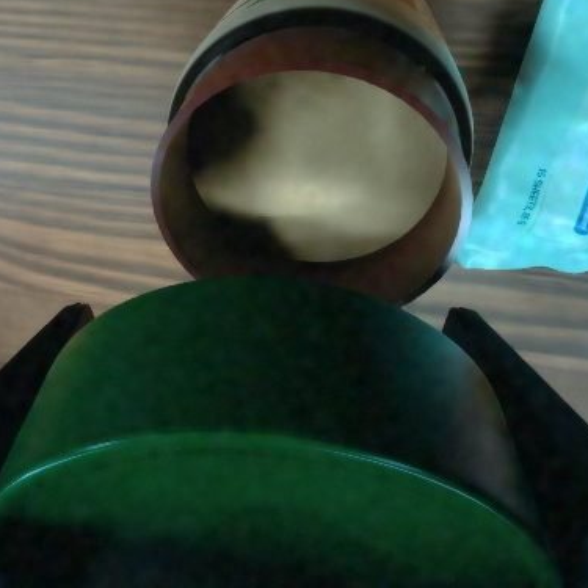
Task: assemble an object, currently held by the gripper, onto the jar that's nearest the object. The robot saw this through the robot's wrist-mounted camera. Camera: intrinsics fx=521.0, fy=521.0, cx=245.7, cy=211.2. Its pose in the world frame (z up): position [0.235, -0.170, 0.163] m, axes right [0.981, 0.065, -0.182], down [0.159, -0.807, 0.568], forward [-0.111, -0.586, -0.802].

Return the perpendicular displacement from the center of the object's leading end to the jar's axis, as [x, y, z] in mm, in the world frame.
[-0.2, 17.5, 0.0]

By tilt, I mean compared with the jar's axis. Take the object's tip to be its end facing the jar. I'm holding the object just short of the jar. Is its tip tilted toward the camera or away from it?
Away from the camera.

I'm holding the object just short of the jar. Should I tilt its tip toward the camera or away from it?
Toward the camera.

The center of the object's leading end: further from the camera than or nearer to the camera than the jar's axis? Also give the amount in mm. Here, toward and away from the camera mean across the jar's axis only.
further, 18 mm

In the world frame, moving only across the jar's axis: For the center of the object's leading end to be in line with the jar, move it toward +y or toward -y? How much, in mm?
+y, 18 mm

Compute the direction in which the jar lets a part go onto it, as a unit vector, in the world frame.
[0.00, 0.00, -1.00]

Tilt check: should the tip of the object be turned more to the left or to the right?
right

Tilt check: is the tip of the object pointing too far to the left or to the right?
left

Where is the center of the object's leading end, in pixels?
[265, 453]

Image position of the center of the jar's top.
[302, 215]

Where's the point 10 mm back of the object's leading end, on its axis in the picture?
[260, 522]

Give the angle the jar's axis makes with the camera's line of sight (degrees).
36°

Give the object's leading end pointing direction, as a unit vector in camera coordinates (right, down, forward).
[0.09, -0.52, 0.85]

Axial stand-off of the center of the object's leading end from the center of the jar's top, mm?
37 mm

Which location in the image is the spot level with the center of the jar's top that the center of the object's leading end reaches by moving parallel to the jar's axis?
[292, 284]

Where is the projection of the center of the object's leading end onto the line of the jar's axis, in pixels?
[274, 380]
